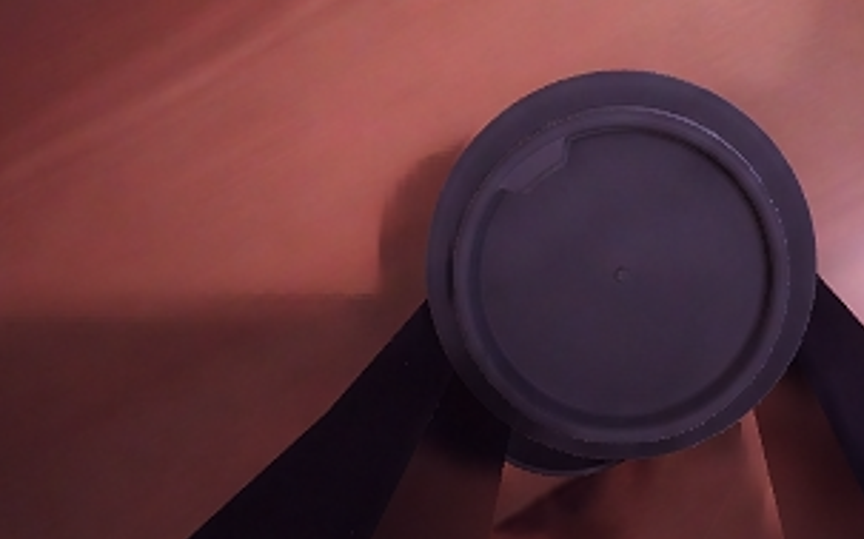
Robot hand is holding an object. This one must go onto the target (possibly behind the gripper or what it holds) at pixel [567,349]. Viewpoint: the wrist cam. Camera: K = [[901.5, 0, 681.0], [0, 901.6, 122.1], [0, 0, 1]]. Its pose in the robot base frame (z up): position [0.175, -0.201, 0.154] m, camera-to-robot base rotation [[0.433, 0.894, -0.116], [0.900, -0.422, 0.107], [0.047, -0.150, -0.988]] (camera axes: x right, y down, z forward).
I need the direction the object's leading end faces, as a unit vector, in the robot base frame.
[-0.17, 0.08, -0.98]

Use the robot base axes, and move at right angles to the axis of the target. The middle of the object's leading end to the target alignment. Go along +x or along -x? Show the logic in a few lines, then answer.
Move right ≈ -7.4 mm, along [0.43, 0.90, 0.00]
Move down in the image ≈ 10.9 mm, along [0.90, -0.43, 0.00]
x: -7.4 × 0.43 + 10.9 × 0.9 = 6.6 mm
Final answer: +x

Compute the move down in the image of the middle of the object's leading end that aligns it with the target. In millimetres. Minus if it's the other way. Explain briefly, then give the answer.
Leading end at [623, 261], target at [567, 349]
Gap along the axis ≈ 29.0 mm
Pushed straight on, it lands at [627, 261]
Its miss has a component of 87.9 px up in the image
Scale that way ≈ 8.09 px/mm
Offset = 87.9 / 8.09 = 10.9 mm
Final answer: 10.9

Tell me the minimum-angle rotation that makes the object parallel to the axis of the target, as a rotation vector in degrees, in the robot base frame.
[-4, -10, 0]

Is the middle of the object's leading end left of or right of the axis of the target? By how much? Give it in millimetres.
7.4 mm right

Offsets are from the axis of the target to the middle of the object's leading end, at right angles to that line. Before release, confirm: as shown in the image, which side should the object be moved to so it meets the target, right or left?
Left

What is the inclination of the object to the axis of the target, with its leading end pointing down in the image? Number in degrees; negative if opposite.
-11

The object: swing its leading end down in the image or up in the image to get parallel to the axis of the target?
down

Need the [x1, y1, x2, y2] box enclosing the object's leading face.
[430, 70, 813, 450]

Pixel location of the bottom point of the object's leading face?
[622, 450]

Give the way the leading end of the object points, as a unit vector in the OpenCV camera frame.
[-0.05, -0.04, 1.00]

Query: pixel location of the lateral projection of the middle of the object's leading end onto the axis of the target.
[543, 379]
